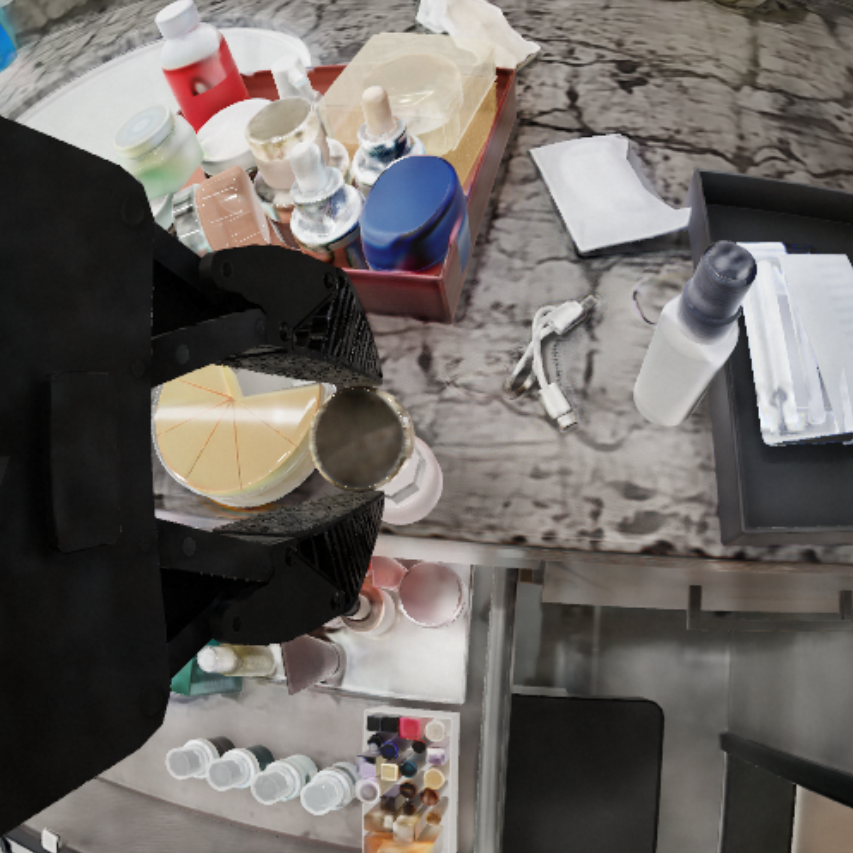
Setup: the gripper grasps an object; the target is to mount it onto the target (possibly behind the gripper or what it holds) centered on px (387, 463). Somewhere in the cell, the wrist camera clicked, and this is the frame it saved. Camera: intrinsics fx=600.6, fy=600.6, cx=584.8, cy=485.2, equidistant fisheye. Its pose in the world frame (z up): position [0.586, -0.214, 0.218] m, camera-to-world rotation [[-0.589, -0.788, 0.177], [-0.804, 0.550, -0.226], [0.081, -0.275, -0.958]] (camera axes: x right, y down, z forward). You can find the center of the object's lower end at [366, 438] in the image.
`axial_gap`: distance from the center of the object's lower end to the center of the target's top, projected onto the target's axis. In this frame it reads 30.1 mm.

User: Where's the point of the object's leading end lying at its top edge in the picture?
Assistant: [368, 387]
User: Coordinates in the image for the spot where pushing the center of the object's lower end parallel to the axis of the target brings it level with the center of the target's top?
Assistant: [386, 466]
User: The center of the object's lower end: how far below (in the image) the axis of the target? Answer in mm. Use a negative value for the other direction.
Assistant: 1.0
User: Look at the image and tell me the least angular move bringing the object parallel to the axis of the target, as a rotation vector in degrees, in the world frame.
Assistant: [10, 18, 0]
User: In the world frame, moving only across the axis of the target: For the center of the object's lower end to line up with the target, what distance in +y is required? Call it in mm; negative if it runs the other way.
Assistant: -0.7
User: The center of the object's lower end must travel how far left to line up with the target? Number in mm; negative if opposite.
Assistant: -0.1
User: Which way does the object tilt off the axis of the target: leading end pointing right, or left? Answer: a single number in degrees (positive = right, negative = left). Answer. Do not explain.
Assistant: -2.4
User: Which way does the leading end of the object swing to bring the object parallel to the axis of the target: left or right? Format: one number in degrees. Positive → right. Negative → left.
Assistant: 2.4
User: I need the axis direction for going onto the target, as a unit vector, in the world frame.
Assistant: [0.00, 0.00, -1.00]
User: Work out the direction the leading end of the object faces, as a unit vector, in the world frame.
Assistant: [0.31, -0.18, -0.93]
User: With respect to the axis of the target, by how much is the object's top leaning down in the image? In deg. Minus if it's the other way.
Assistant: 21.0
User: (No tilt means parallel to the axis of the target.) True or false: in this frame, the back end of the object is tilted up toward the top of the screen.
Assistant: False
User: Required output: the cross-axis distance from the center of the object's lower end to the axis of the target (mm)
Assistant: 1.0 mm
